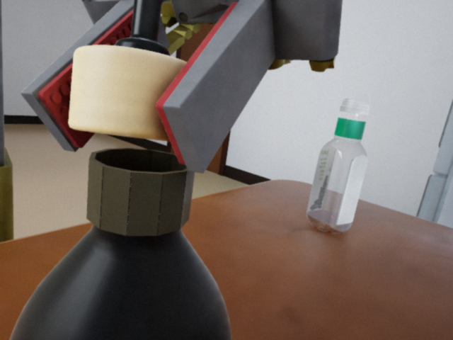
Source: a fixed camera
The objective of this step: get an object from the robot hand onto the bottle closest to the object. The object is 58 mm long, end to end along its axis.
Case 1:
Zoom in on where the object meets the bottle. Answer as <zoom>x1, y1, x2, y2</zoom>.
<zoom>10, 0, 270, 260</zoom>
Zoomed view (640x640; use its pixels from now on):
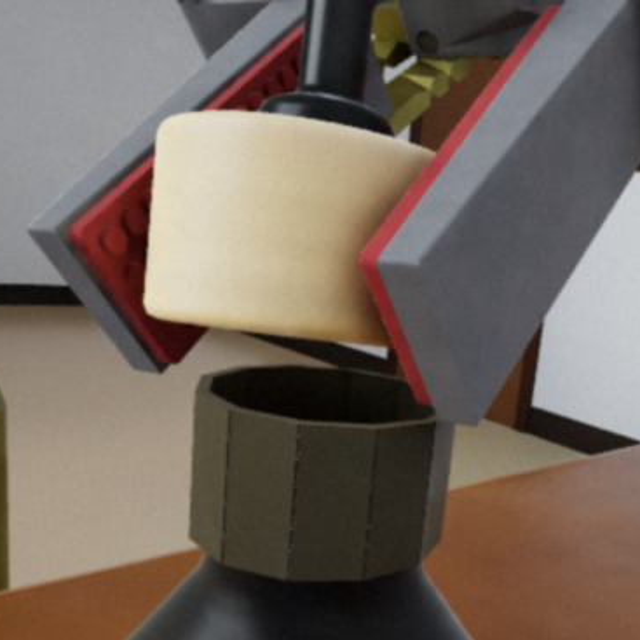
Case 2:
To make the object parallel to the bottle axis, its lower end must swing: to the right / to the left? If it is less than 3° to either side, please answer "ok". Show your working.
Lower end at (308, 335)
30 mm back along its center line: (332, 89)
If it were straight, that would be at (328, 81)
The difference has a component of 4.5 px to the right
At about 8.79 px/mm, that's 4.5 / 8.79 = 0.5 mm
Its tail end leans asin(0.5 / 30) = 1° that way, so its lower end points to the left
So: ok
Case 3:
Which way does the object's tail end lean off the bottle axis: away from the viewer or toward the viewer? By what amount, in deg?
Away, 9°
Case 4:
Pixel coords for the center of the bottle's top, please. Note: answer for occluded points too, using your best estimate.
(331, 392)
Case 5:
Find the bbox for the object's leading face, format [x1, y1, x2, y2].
[143, 316, 457, 353]
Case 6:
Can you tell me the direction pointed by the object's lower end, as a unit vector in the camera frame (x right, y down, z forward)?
[-0.12, 0.99, 0.09]
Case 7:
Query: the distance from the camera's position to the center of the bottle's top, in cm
10.3 cm
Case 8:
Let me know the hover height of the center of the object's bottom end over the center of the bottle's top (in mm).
6.5 mm
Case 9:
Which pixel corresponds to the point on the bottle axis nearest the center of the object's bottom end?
(335, 341)
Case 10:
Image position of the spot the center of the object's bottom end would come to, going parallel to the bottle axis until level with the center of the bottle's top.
(304, 386)
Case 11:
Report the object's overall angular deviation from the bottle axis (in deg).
9°
